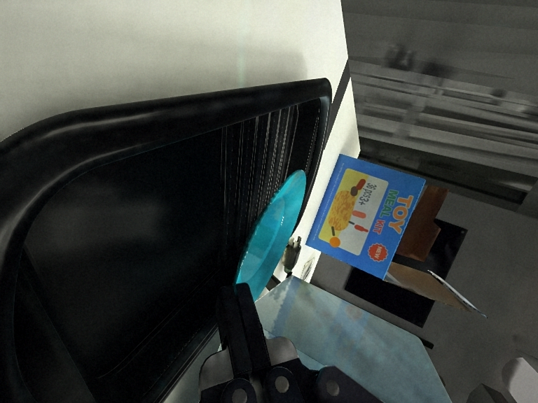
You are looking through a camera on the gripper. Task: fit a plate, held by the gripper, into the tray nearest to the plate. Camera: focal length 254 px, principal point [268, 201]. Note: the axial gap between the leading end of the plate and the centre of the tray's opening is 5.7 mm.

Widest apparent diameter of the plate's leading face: 103 px
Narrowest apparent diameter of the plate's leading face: 26 px
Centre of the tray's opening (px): [257, 218]
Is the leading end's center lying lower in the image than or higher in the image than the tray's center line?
Lower
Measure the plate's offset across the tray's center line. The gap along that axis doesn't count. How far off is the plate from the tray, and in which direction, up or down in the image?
10.2 mm down
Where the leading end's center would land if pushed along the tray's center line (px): [254, 234]
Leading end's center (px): [262, 237]
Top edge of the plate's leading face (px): [282, 192]
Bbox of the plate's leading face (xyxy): [234, 191, 284, 285]
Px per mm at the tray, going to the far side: 0.6
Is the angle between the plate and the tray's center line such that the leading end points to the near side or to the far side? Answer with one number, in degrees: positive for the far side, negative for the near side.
-4
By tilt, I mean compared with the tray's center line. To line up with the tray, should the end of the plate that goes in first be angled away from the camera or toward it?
away
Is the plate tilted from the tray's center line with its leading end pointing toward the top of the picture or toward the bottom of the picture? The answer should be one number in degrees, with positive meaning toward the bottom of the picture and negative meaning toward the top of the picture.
-1
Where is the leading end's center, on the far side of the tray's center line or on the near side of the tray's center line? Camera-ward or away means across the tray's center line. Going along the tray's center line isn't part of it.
Far side
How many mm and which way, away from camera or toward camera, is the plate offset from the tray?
6.6 mm away from the camera.
